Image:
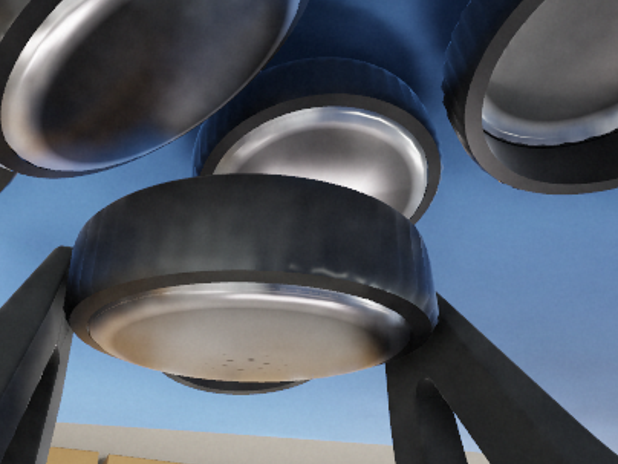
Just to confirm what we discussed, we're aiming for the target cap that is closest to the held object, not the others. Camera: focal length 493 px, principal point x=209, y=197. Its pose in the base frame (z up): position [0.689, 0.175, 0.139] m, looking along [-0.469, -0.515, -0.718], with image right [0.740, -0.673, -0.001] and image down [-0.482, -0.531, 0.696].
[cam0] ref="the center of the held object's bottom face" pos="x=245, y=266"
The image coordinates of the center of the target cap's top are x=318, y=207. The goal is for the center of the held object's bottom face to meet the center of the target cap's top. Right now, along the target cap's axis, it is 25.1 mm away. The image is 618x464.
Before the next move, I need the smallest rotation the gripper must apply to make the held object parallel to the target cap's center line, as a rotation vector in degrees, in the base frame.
[-9, 11, 0]
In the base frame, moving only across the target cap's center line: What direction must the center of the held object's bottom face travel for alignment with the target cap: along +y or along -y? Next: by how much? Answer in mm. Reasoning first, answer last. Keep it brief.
Move right ≈ 15.4 mm, along [0.86, -0.51, 0.00]
Move to the far side ≈ 14.6 mm, along [-0.51, -0.86, 0.00]
y: 15.4 × -0.51 + 14.6 × -0.86 = -20.4 mm
=> -y, 20.4 mm
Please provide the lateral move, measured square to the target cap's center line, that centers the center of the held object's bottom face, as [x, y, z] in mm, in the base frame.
[5.9, -20.4, 0.0]
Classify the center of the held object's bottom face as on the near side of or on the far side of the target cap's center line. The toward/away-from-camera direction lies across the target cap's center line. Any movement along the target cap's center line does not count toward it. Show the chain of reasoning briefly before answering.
Leading end at x=245, y=266, target cap at x=318, y=207
Gap along the axis ≈ 25.1 mm
Pushed straight on, it lands at x=239, y=170
Its miss has a component of 48.7 px to the near side
Scale that way ≈ 3.35 px/mm
Offset = 48.7 / 3.35 = 14.5 mm
=> near side
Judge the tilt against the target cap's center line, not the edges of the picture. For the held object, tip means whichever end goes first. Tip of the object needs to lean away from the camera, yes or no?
Yes
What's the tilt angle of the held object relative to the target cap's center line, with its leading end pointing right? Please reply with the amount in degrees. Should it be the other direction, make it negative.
+5
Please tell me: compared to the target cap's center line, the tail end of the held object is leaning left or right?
left
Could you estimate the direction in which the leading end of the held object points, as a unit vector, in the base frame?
[0.19, 0.15, -0.97]
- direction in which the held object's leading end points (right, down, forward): [0.04, -0.85, 0.53]
